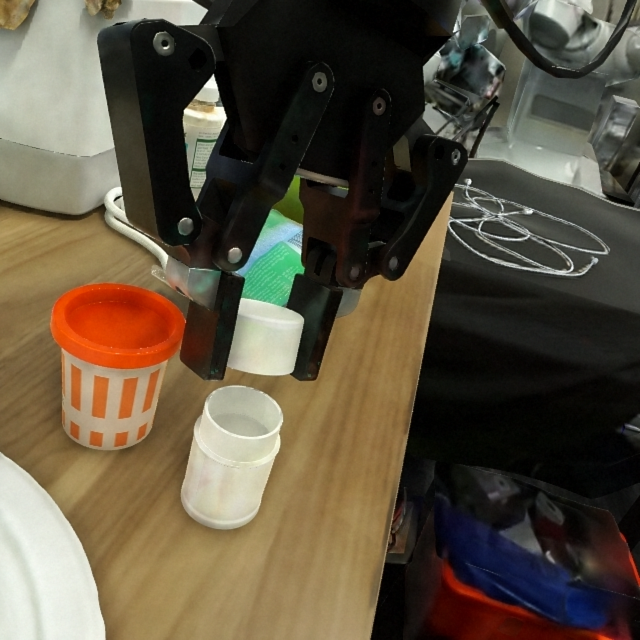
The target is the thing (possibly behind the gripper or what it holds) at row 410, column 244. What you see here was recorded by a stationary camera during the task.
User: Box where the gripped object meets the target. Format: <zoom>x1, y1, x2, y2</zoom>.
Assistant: <zoom>120, 220, 360, 460</zoom>
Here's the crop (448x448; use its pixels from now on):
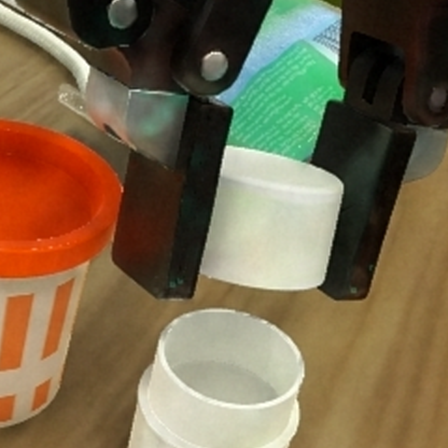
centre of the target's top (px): [232, 355]
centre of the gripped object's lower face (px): [242, 262]
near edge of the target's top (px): [219, 404]
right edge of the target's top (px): [304, 372]
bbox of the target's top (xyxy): [158, 307, 304, 407]
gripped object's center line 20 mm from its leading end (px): [263, 163]
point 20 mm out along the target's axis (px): [253, 275]
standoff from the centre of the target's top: 19.0 mm
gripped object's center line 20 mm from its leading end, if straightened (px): [264, 176]
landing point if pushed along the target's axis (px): [223, 337]
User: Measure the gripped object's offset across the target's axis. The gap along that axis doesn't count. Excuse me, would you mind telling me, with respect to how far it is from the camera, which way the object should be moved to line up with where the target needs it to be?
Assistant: Nearer the camera
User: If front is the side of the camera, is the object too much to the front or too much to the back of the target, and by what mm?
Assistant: Too much to the back, 4.9 mm.
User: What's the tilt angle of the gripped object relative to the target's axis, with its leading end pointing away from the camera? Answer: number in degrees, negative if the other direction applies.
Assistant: -20
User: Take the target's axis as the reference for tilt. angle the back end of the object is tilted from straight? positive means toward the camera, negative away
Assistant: -20°
